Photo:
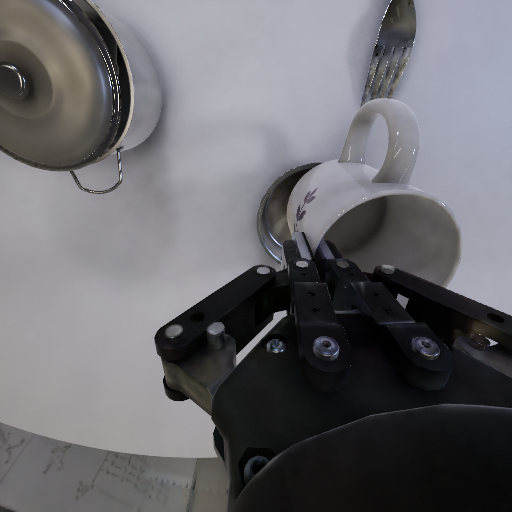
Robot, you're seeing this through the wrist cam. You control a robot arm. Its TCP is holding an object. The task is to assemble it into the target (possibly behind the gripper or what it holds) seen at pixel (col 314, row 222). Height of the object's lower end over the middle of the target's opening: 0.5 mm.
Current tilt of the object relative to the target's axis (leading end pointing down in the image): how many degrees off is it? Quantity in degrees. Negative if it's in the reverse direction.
+1

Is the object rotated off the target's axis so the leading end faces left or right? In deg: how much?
0°

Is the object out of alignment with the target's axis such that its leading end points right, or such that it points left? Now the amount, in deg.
0°

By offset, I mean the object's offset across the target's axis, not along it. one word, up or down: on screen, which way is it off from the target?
up

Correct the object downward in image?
Yes

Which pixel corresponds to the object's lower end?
(335, 210)

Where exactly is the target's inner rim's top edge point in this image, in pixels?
(319, 165)

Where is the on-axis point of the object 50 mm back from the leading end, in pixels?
(355, 233)

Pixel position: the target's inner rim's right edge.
(368, 222)

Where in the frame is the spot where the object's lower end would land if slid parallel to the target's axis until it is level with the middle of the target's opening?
(335, 210)

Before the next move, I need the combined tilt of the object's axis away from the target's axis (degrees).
1°
